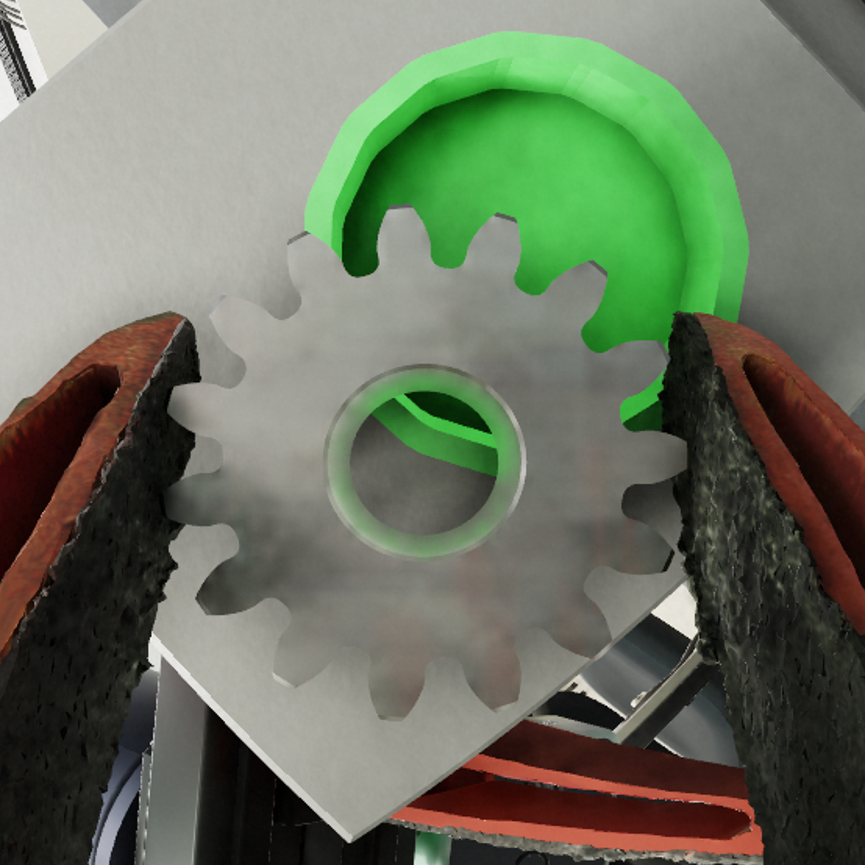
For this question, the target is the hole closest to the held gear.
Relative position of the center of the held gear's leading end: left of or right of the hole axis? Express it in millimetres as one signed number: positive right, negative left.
-11.6

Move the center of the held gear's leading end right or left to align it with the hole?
Right

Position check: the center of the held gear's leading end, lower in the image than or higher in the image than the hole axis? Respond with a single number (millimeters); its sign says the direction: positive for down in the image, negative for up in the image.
22.2

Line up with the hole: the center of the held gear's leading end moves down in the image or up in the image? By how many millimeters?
22.2 mm up

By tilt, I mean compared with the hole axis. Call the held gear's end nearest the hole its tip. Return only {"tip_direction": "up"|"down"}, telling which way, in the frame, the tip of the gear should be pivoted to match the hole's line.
{"tip_direction": "up"}

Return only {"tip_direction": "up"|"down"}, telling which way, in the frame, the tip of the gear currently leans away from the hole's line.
{"tip_direction": "down"}

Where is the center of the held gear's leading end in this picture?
(424, 463)

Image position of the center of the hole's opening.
(530, 251)

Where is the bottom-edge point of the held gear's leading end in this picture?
(423, 663)

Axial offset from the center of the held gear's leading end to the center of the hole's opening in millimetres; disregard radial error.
Unclear from nearly end-on: about 0 to 9 mm. A look from the side would settle it.

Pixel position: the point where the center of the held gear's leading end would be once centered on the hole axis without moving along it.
(534, 248)

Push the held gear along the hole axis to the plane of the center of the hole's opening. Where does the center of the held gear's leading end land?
(423, 457)

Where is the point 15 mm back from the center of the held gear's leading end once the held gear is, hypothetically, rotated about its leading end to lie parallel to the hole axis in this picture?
(425, 486)
